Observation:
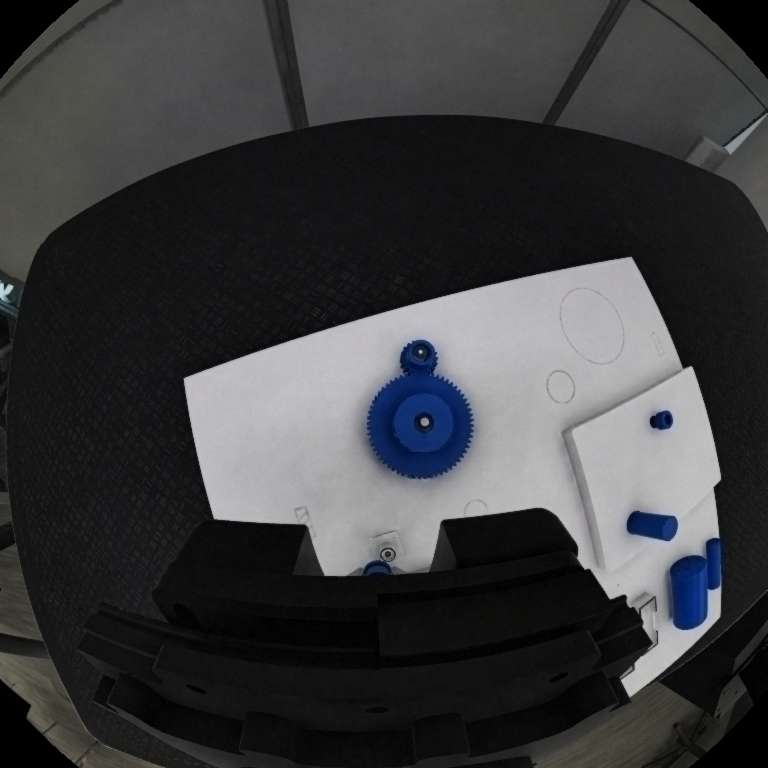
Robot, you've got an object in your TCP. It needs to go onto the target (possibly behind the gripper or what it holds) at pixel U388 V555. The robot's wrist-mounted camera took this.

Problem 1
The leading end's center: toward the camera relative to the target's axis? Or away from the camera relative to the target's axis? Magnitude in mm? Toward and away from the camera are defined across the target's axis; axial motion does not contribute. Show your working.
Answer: Leading end at (377, 573), target at (388, 555)
Gap along the axis ≈ 18.6 mm
Pushed straight on, it lands at (377, 562)
Its miss has a component of 6.6 px away from the camera
Scale that way ≈ 1.69 px/mm
Offset = 6.6 / 1.69 = 3.9 mm
Final answer: away, 3.9 mm

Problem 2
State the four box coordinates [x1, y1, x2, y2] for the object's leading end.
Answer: [362, 559, 392, 585]

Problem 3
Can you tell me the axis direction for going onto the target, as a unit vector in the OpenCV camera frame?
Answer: [-0.02, 0.22, 0.97]

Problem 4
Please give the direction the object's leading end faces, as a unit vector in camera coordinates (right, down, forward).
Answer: [-0.04, 0.17, 0.98]

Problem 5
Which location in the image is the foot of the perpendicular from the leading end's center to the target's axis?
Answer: (389, 565)

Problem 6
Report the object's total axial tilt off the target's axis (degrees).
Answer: 3°
